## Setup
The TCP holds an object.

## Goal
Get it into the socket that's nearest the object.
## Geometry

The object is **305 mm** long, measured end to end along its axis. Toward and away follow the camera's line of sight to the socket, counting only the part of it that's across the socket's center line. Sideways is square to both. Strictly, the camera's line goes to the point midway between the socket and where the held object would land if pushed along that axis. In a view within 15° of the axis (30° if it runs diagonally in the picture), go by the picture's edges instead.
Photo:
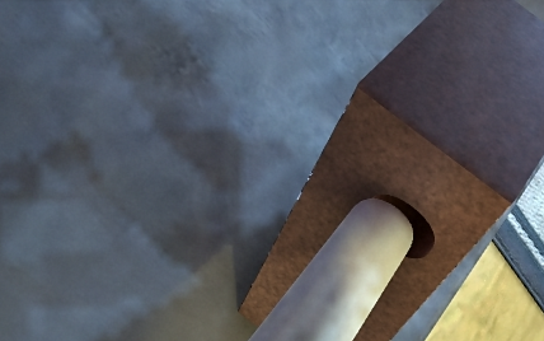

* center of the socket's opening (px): (399, 227)
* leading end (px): (388, 218)
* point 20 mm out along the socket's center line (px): (341, 302)
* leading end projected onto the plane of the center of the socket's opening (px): (392, 213)
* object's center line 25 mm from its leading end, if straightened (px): (310, 315)
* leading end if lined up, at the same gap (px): (395, 232)

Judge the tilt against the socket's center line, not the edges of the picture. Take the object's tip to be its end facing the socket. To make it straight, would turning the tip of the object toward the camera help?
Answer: Yes

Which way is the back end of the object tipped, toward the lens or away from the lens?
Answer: Toward the lens

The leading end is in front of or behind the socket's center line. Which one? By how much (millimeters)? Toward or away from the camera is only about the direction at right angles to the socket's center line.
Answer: in front, 1 mm

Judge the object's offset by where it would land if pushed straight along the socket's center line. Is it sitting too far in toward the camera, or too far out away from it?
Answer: Too far in toward the camera

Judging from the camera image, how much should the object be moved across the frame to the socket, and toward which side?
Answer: 2 mm toward the right

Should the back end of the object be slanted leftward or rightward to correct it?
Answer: It should be slanted leftward.

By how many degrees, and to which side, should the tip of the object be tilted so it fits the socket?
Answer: 3° to the right
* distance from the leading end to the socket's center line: 3 mm
